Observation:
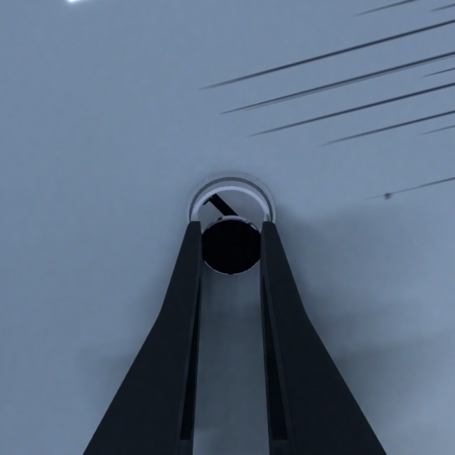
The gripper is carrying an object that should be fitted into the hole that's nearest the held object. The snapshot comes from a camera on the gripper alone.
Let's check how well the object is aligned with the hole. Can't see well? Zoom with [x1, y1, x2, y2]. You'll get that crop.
[110, 150, 300, 340]
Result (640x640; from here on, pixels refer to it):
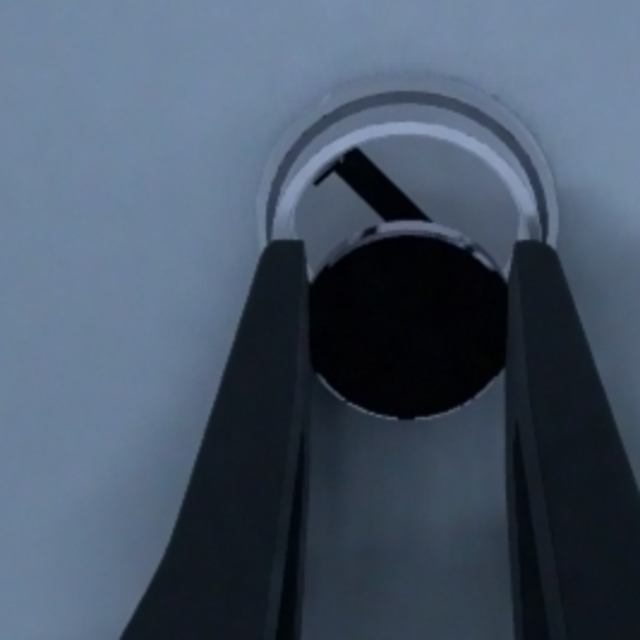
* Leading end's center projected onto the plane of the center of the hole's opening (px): (408, 304)
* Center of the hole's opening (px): (406, 249)
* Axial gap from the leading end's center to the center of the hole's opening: 2.0 mm
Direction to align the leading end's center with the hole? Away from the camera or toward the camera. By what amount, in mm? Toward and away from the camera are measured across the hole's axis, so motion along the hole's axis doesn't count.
Toward, 5.8 mm
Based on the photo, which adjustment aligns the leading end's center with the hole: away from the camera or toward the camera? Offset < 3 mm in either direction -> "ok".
Toward
